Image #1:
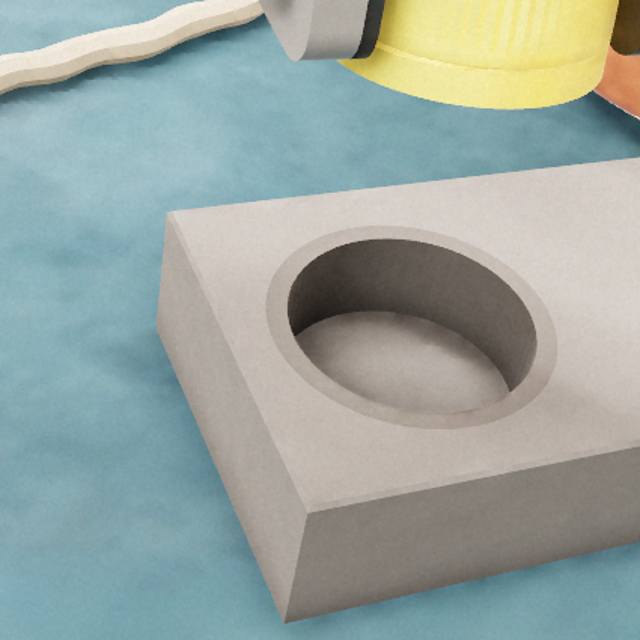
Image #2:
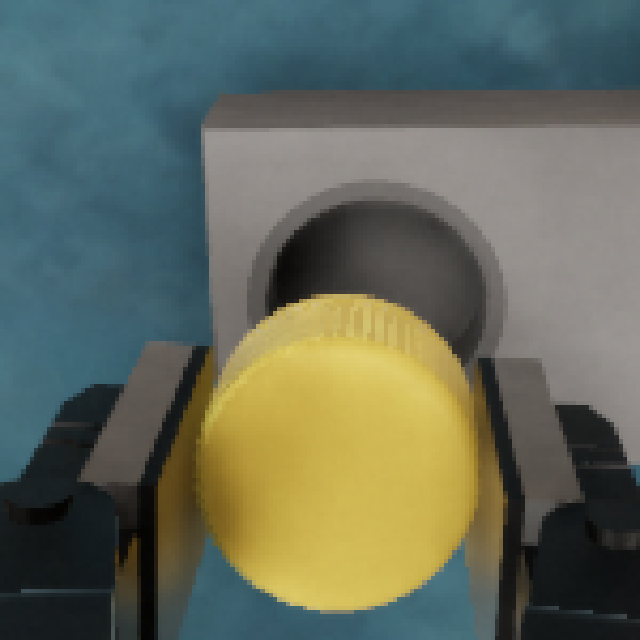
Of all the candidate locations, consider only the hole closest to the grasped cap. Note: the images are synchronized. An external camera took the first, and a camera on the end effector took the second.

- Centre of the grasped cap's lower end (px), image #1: (460, 45)
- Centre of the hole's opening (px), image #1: (413, 320)
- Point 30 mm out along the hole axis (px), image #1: (467, 110)
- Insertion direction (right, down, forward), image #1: [-0.18, 0.68, 0.71]
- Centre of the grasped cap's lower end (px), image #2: (343, 423)
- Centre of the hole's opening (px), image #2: (376, 305)
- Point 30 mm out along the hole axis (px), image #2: (367, 398)
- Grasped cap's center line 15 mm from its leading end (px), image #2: (338, 463)
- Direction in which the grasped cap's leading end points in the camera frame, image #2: [-0.01, -0.15, 0.99]
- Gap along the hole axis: 37.8 mm
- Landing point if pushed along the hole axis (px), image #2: (358, 301)
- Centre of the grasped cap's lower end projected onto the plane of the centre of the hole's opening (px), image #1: (393, 320)
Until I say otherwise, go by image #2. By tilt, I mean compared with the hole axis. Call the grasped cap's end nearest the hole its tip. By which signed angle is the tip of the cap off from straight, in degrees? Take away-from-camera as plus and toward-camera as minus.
+10°
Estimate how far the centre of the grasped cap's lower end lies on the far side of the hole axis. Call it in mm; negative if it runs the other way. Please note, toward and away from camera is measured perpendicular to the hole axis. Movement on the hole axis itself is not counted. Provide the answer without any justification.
-0.2
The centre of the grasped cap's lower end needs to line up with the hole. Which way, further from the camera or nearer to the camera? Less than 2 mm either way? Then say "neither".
neither
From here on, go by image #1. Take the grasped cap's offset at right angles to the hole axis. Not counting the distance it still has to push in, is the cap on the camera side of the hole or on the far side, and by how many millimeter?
On the camera side, 0.8 mm.
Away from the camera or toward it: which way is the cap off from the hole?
toward
